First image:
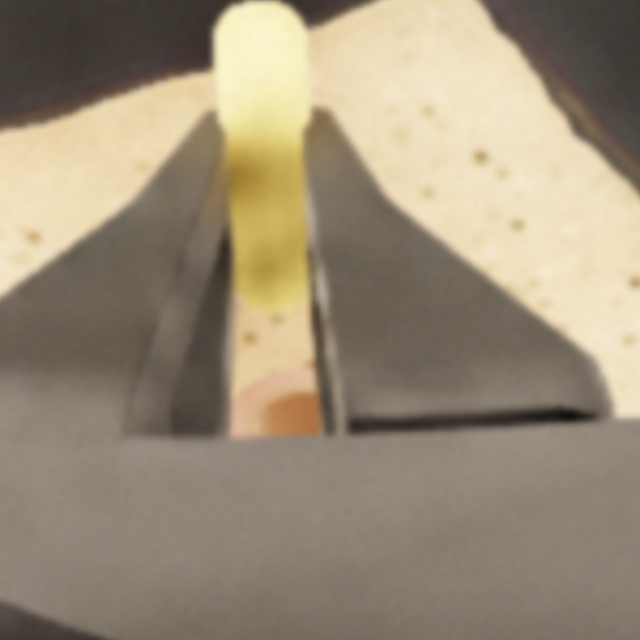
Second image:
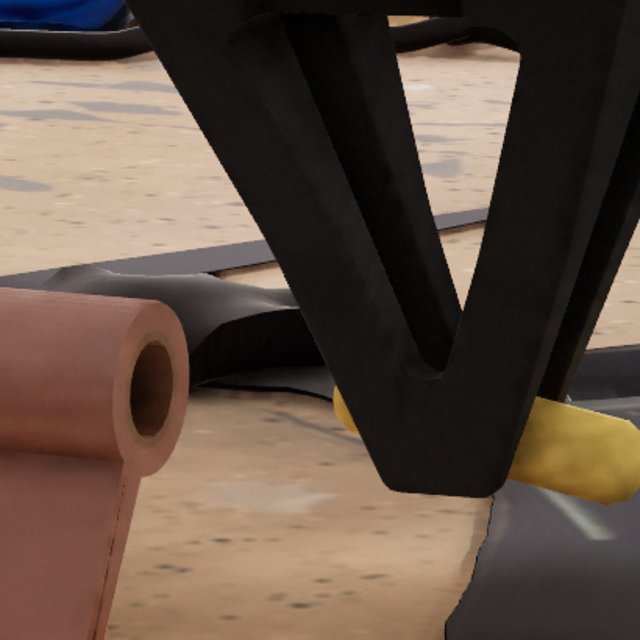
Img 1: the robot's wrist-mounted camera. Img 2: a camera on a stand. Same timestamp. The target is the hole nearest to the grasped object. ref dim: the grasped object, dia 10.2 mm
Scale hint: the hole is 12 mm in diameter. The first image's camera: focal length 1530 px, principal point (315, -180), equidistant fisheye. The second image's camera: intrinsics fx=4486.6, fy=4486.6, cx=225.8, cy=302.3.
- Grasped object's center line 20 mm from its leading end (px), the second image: (492, 429)
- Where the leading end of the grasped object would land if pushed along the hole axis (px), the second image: (159, 372)
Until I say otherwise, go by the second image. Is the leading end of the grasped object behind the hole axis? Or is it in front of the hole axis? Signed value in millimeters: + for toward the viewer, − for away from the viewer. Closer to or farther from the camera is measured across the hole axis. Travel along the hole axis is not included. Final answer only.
-1.8
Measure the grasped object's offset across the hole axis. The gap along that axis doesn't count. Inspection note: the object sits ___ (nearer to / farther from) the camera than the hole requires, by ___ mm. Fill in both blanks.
Farther from, 1.8 mm
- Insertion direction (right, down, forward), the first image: [0.04, 0.90, 0.43]
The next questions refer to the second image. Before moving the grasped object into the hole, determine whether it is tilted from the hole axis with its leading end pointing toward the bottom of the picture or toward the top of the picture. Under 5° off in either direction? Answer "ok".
Up
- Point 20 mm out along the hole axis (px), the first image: (296, 318)
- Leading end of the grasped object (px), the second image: (341, 389)
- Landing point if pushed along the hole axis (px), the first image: (285, 434)
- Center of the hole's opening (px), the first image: (303, 424)
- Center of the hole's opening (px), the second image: (151, 389)
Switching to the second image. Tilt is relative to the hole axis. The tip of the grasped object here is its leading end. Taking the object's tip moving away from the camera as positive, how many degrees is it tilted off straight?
-2°
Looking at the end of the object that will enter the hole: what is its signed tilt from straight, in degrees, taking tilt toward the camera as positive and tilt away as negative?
2°
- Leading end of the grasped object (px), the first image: (275, 301)
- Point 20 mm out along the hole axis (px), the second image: (299, 403)
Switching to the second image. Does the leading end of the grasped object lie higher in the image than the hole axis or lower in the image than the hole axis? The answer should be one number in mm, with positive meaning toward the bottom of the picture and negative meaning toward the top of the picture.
-2.2
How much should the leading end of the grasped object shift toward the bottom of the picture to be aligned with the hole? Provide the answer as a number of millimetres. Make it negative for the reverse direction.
2.2
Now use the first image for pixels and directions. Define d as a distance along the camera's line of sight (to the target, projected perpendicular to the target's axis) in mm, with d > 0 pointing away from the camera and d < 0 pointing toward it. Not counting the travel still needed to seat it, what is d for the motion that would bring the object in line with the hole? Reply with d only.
1.6
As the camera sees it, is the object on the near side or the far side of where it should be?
the near side
